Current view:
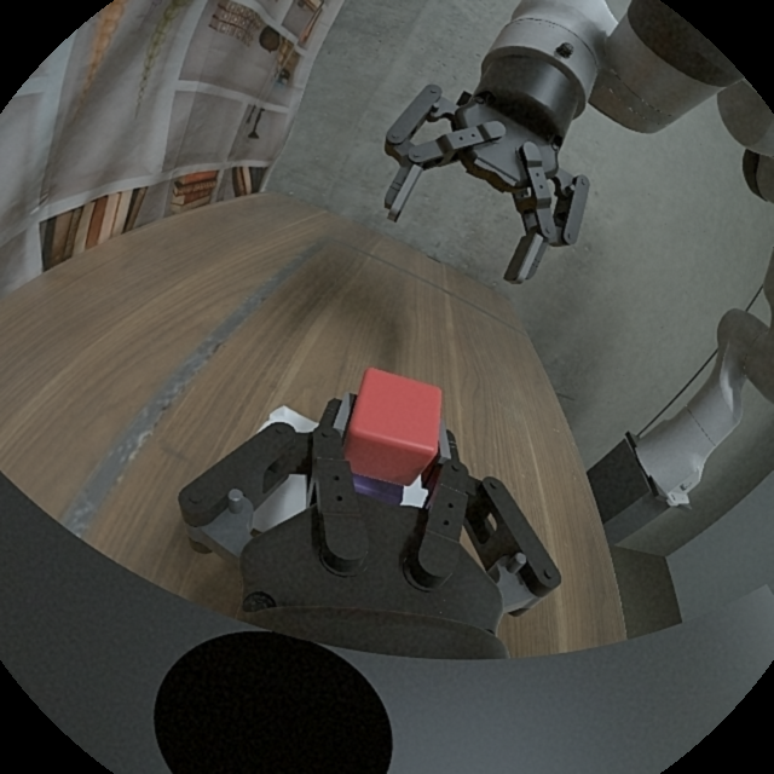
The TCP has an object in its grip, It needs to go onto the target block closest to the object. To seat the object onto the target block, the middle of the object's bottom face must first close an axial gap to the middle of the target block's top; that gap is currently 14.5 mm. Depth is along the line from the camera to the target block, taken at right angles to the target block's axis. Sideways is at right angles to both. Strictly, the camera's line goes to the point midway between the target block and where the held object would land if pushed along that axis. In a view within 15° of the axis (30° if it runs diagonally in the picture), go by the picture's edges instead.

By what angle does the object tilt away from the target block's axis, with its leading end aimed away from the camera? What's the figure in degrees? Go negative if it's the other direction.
+13.0
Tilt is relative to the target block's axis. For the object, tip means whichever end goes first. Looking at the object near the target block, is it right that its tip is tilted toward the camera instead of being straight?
No
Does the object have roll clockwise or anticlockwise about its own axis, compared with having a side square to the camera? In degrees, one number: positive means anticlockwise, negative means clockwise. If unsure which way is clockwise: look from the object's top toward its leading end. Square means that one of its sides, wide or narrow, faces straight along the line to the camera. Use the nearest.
+12.1
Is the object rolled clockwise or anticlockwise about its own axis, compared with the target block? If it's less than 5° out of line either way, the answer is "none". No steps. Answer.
none
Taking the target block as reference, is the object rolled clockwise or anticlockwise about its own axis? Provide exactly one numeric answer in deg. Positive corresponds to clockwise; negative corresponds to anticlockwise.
+0.1
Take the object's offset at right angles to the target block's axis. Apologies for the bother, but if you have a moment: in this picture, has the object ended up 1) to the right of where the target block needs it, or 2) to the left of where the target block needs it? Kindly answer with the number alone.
2
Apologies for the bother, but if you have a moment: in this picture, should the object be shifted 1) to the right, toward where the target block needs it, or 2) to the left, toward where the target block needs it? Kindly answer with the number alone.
1
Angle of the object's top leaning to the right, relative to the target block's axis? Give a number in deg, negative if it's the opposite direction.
-4.7
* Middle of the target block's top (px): (375, 463)
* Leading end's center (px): (380, 448)
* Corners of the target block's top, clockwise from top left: (350, 428), (407, 450), (403, 501), (338, 479)
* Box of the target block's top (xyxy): [338, 428, 407, 501]
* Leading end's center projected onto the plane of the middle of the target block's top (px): (371, 461)
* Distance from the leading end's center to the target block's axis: 3.1 mm
